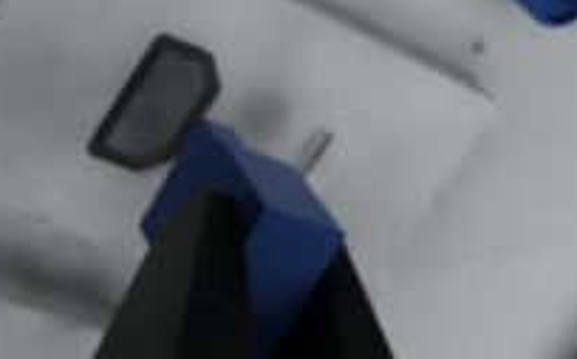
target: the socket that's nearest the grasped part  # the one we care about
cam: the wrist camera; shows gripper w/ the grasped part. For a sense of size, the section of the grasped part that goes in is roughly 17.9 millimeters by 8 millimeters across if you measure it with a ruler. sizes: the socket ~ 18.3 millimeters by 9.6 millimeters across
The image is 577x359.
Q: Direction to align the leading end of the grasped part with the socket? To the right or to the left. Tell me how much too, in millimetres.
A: left, 0.4 mm

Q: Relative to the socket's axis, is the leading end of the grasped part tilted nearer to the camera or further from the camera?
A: further

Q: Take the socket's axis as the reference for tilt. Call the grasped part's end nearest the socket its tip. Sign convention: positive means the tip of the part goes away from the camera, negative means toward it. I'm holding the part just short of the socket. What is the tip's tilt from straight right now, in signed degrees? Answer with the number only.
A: 2

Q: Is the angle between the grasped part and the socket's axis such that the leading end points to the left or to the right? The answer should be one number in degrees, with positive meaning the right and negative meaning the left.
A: -5

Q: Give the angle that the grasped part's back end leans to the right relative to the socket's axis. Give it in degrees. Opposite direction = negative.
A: 5

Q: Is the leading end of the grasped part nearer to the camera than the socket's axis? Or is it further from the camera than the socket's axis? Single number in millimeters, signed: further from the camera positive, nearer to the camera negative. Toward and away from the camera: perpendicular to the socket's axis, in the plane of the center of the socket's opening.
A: 0.2

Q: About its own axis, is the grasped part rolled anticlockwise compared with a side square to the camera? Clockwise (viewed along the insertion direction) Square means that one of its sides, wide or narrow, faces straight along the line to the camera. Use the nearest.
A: yes

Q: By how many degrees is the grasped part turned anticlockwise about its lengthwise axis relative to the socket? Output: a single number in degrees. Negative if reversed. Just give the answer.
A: 0

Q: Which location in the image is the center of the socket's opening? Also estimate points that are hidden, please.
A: (160, 108)

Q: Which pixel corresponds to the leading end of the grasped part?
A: (192, 179)

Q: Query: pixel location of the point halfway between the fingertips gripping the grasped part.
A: (239, 220)

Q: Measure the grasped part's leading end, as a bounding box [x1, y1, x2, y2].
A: [139, 115, 237, 233]

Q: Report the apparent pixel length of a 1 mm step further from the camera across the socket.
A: 5.4

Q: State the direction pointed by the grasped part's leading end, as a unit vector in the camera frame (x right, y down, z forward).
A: [-0.33, -0.32, 0.89]

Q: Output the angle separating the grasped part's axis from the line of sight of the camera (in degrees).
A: 35°

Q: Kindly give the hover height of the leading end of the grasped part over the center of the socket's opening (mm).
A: 19.3 mm

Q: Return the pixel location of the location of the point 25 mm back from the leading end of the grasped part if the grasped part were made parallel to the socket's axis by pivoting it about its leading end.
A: (243, 299)

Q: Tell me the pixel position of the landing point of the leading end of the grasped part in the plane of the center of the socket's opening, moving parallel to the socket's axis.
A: (163, 108)
